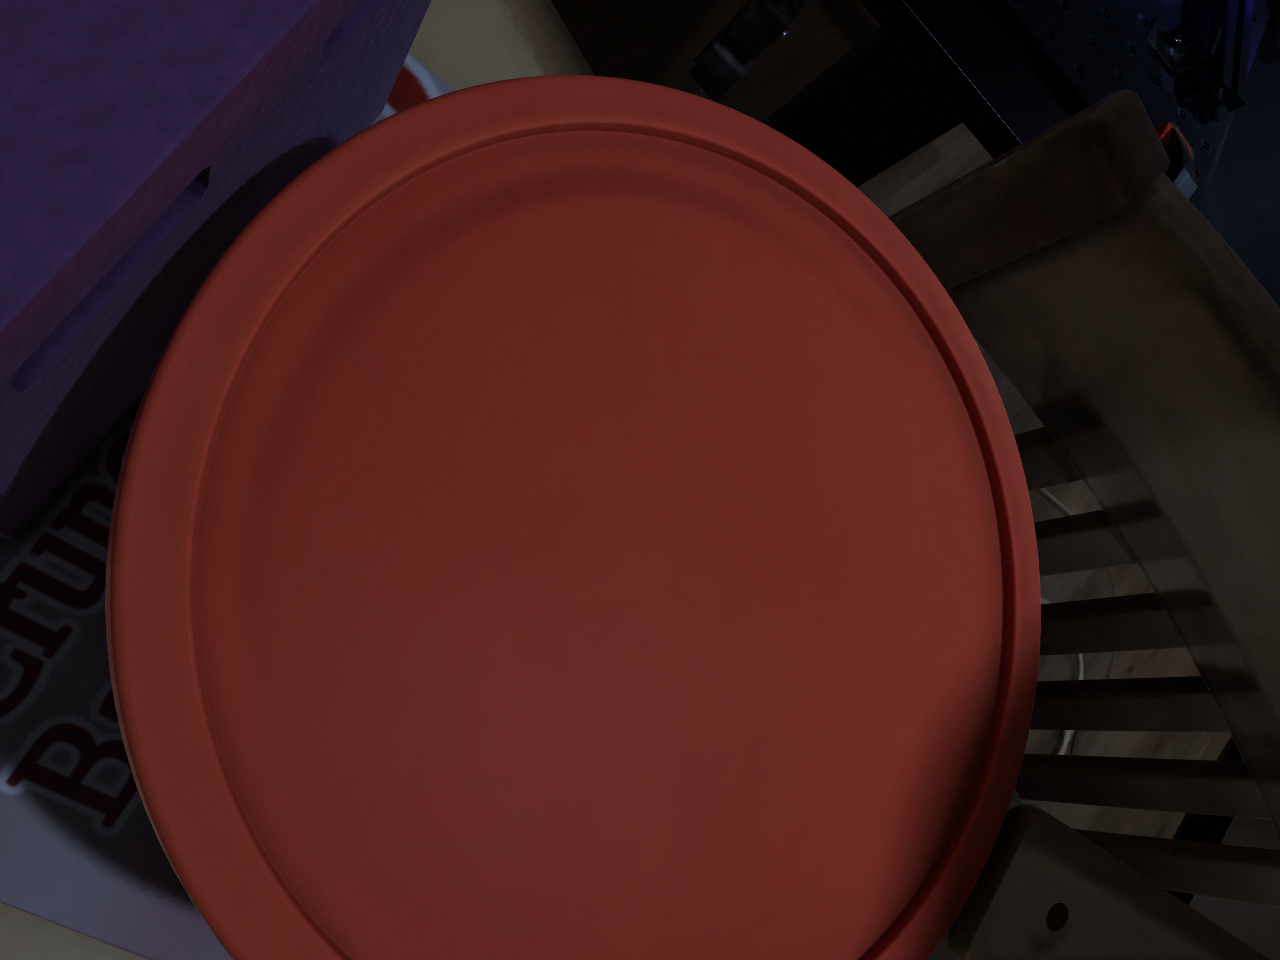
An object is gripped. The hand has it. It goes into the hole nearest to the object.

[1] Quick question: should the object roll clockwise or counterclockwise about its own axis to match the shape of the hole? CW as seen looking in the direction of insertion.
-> clockwise

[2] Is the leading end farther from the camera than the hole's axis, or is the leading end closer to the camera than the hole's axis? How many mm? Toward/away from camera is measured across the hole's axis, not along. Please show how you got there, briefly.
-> Leading end at (988, 877), hole at (117, 276)
Gap along the axis ≈ 167.8 mm
Pushed straight in, it lands at (115, 278)
Its miss has a component of 0.3 px closer to the camera
Scale that way ≈ 2.07 px/mm
Offset = 0.3 / 2.07 = 0.1 mm
Answer: closer, 0.1 mm
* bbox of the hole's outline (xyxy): [7, 161, 210, 395]
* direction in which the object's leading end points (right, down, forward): [-0.78, -0.52, -0.34]
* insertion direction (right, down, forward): [-0.75, -0.57, -0.33]
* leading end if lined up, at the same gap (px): (988, 875)
